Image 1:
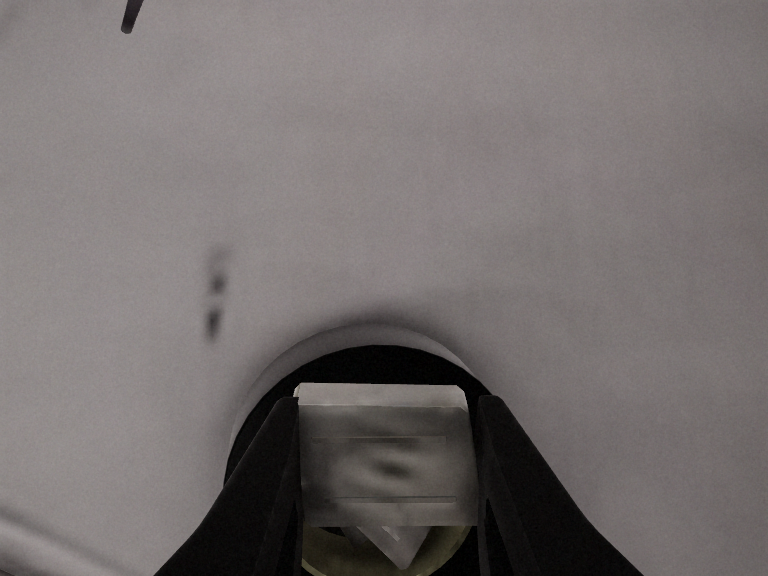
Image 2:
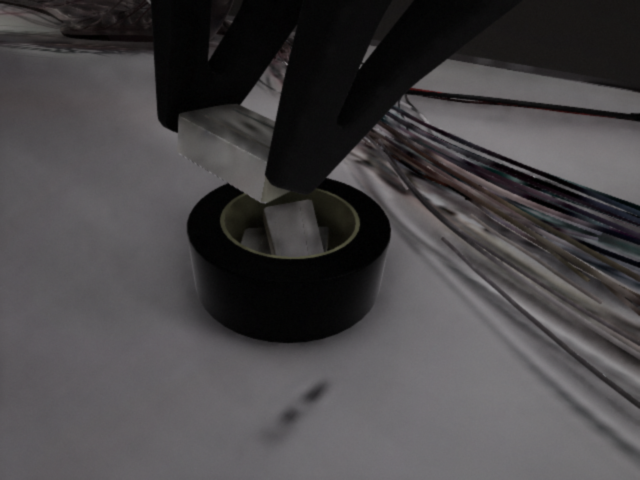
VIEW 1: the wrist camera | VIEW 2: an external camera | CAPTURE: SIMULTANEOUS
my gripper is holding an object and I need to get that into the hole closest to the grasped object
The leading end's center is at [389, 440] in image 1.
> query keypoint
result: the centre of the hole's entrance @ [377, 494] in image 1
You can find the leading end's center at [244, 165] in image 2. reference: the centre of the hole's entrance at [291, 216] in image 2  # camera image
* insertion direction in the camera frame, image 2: [-0.06, 0.81, 0.58]
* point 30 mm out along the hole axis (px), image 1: [401, 571]

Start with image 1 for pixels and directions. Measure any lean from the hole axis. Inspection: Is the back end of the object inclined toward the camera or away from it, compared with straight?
The back end is inclined 6° away from the camera.

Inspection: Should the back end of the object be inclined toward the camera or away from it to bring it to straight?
The back end should be inclined 6° toward the camera.
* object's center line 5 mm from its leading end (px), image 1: [389, 455]
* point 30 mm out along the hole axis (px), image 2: [293, 110]
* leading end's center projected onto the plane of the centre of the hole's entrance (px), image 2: [248, 246]
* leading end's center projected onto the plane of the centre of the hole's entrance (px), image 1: [373, 401]
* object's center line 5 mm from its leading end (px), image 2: [247, 143]
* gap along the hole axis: 22.0 mm

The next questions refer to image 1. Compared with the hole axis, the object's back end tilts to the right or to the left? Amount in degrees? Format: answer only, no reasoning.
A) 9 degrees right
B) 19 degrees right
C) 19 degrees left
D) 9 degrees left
D

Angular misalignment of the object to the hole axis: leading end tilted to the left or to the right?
right

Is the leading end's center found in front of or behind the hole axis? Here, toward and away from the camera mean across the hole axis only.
in front

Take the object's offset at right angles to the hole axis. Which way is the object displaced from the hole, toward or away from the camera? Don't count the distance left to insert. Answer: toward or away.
toward
